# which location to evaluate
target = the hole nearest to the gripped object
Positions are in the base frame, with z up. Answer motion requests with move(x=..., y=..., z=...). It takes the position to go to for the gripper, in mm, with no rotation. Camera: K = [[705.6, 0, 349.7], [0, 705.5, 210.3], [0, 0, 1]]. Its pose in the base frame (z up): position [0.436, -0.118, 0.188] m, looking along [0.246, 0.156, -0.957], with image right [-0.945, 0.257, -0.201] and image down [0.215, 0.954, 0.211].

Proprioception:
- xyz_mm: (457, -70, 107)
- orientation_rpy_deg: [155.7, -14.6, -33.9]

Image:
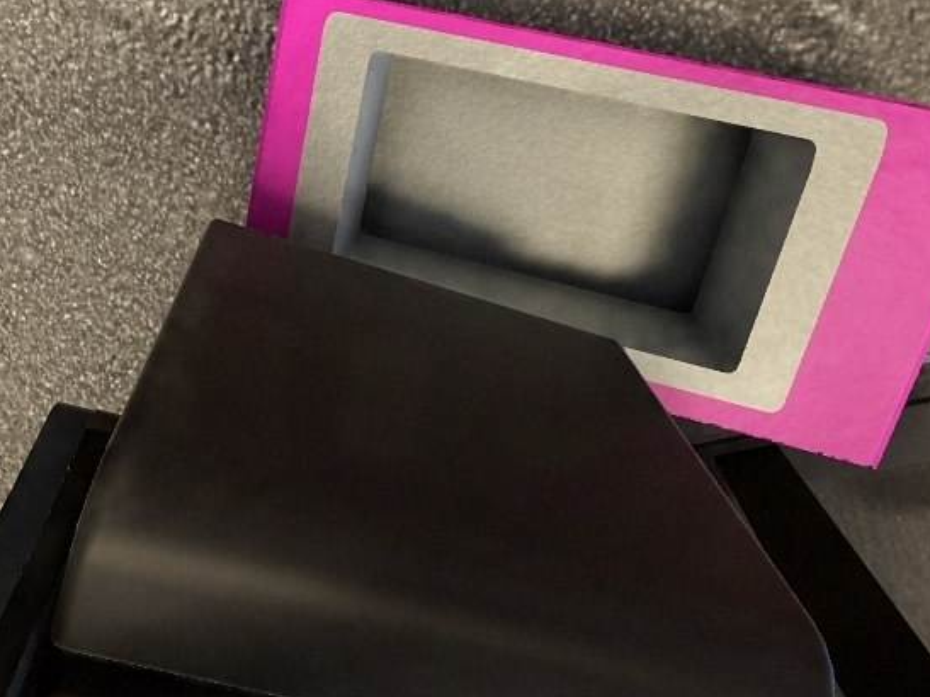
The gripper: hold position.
move(x=457, y=-70, z=107)
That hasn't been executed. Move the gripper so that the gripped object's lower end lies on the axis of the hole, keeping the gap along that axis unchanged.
move(x=424, y=-90, z=107)
